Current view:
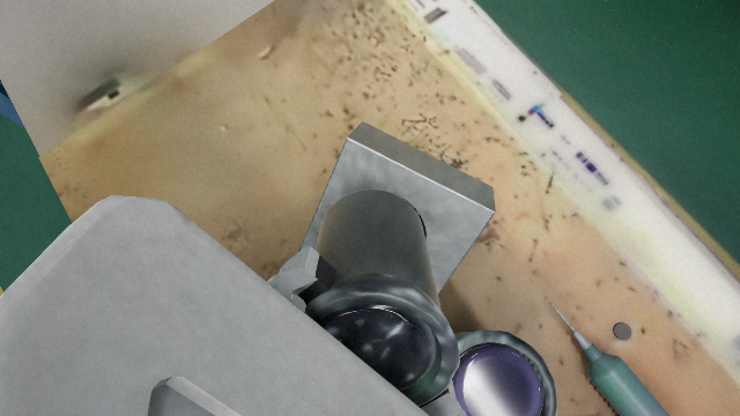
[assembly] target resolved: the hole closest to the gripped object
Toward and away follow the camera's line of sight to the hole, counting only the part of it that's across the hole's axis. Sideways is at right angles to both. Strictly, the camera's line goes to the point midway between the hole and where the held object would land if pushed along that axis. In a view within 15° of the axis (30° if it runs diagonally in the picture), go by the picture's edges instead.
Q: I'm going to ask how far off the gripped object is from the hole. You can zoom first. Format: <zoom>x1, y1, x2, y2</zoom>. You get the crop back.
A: <zoom>230, 40, 540, 350</zoom>
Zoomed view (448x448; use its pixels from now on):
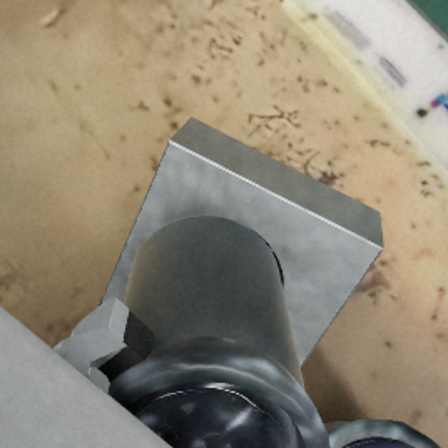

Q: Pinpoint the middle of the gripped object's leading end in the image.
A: [204, 279]

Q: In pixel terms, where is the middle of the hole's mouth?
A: [214, 280]

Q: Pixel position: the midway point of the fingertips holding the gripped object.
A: [203, 401]

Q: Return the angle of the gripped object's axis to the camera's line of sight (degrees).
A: 30 degrees

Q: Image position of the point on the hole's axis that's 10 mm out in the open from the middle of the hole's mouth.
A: [209, 291]

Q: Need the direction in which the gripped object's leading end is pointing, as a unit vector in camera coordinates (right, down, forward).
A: [0.01, -0.45, 0.90]

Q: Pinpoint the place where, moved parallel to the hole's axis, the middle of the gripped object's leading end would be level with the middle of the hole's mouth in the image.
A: [213, 260]

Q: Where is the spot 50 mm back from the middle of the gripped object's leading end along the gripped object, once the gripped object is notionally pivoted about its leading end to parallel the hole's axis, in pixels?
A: [171, 352]

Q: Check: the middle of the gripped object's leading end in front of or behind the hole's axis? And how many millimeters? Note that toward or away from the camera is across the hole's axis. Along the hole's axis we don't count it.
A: in front, 9 mm

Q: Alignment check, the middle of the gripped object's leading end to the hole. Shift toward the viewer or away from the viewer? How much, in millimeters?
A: away, 9 mm

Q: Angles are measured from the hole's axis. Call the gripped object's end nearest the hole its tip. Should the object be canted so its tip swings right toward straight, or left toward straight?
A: Right
